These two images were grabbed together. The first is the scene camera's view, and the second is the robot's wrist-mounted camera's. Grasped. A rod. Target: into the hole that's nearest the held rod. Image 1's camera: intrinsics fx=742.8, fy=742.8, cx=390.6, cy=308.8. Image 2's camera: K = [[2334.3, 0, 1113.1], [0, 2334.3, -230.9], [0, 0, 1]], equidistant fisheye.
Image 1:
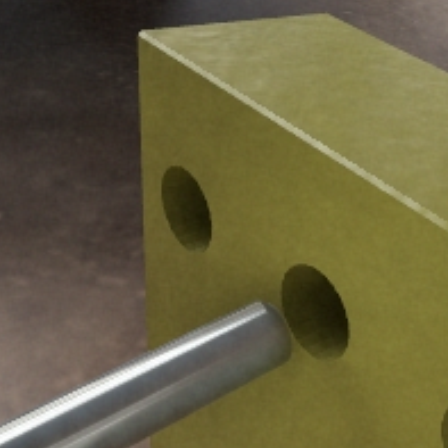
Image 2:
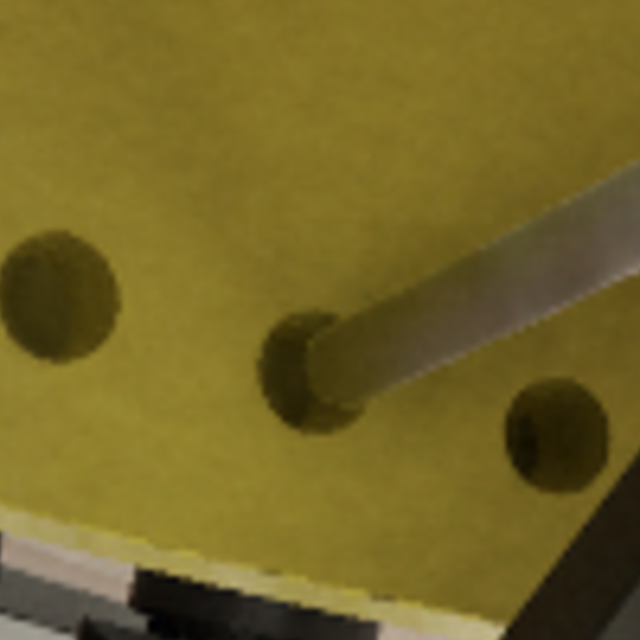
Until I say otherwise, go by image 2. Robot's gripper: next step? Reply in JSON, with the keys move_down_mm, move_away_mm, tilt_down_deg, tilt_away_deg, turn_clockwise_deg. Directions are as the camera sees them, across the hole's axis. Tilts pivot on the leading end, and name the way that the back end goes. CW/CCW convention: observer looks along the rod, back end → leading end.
{"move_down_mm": -0.2, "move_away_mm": 0.2, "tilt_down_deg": 8, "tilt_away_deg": -11, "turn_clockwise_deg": 0}
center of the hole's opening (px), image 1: (313, 313)
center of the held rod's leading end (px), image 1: (280, 327)
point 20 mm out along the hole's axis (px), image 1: (150, 384)
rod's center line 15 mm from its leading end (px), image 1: (148, 394)
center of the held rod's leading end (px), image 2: (334, 370)
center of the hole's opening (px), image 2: (316, 372)
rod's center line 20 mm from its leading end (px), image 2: (453, 310)
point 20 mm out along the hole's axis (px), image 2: (403, 354)
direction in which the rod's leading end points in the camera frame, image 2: [-0.73, 0.43, 0.53]
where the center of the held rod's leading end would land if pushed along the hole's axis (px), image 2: (315, 374)
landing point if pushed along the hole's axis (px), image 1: (314, 312)
